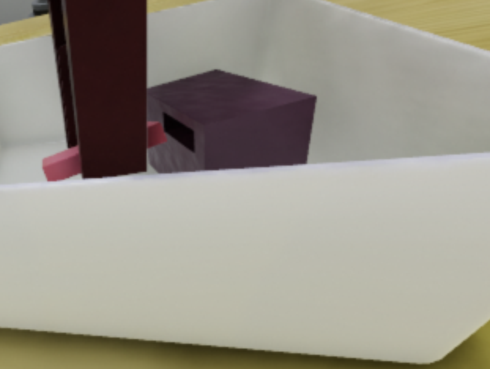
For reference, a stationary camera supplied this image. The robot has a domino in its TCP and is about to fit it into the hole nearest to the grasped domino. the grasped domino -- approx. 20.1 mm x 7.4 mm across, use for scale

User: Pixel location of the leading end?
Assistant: (153, 129)

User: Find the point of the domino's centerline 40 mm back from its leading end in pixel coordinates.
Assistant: (57, 166)

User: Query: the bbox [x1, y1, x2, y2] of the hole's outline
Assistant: [162, 111, 194, 153]

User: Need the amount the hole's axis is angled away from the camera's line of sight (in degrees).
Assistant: 66 deg

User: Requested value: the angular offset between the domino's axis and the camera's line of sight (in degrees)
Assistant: 73 deg

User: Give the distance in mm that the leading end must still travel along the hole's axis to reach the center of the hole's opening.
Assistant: 8.9 mm

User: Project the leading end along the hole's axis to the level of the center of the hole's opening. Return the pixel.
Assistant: (176, 123)

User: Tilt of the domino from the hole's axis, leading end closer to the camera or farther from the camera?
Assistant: closer

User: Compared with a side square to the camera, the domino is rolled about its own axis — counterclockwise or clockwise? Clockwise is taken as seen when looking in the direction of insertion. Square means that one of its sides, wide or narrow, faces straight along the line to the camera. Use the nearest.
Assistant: clockwise

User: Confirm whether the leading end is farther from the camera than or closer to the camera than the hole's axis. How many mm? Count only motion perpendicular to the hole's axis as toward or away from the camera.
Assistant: closer, 1.1 mm

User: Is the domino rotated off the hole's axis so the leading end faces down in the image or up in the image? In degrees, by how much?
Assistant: up, 6 deg

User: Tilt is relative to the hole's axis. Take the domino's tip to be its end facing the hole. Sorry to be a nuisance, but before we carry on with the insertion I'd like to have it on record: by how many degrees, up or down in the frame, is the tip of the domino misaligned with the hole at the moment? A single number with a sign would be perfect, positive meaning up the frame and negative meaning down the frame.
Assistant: +6°

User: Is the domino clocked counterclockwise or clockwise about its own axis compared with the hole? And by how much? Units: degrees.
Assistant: counterclockwise, 20 deg

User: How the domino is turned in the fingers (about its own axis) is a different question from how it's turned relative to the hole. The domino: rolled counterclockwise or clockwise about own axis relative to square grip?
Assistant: counterclockwise
